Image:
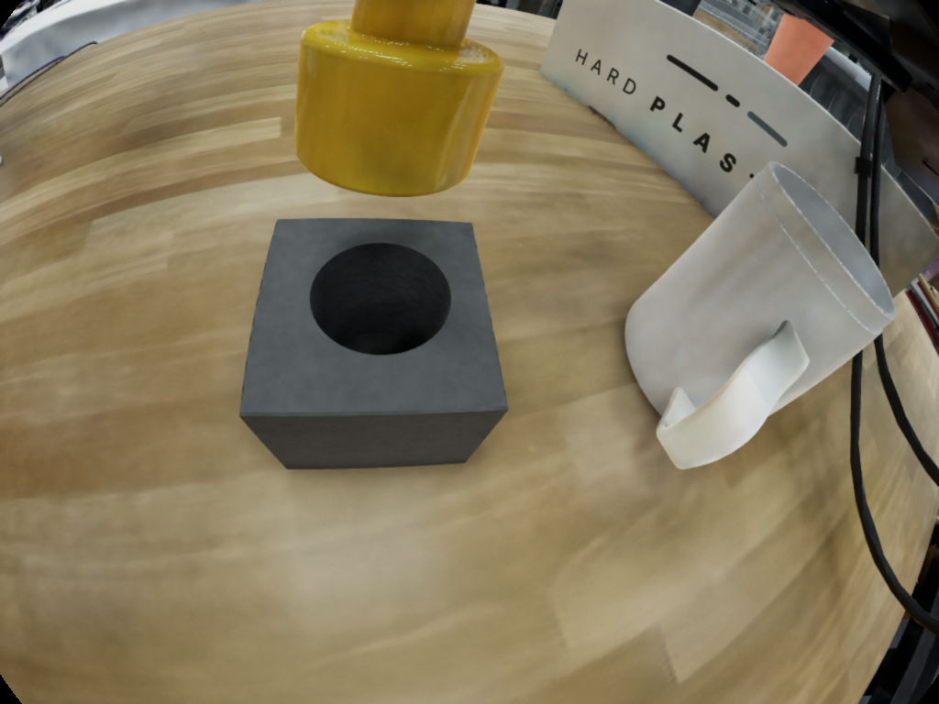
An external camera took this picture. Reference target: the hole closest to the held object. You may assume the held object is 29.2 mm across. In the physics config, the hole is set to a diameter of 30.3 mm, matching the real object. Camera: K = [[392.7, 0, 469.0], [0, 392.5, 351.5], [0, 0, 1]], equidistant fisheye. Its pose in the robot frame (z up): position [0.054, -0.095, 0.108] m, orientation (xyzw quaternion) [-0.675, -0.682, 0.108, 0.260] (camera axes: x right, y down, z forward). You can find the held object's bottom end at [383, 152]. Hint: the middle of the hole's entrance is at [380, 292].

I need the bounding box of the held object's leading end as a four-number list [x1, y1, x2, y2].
[294, 118, 469, 201]
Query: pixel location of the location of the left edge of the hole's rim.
[310, 291]
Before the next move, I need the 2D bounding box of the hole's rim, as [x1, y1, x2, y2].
[309, 242, 450, 354]
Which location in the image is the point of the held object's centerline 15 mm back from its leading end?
[400, 67]
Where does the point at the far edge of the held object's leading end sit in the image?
[387, 119]
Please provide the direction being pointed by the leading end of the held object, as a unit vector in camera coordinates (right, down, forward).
[-0.27, 0.55, 0.79]
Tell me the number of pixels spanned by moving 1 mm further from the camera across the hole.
3.7
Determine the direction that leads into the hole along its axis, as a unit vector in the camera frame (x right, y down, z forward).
[-0.21, 0.50, 0.84]
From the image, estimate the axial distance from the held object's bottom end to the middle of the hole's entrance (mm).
31
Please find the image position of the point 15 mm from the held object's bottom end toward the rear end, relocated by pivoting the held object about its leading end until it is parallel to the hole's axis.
[392, 68]
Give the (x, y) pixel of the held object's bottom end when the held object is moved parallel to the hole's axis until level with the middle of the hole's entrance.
[376, 273]
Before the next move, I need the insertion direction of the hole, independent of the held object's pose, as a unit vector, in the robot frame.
[0.00, 0.00, -1.00]
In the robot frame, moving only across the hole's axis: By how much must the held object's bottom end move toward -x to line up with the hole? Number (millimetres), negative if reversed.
-5
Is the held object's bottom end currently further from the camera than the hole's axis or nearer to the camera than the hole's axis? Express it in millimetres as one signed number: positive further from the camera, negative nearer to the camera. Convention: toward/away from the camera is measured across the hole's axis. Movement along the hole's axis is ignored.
6
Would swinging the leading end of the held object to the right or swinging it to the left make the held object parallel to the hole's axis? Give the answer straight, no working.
right
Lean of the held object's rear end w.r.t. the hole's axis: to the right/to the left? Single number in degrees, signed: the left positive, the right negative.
-4
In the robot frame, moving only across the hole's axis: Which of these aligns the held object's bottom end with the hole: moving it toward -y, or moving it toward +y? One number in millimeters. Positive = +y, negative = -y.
1
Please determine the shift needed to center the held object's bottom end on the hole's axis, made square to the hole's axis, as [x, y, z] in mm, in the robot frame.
[5.4, 1.4, 0.0]
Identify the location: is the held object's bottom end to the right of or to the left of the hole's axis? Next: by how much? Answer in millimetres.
1 mm left
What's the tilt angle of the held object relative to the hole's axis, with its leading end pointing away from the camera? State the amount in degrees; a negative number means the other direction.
-4
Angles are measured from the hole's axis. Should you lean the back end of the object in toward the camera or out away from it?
toward
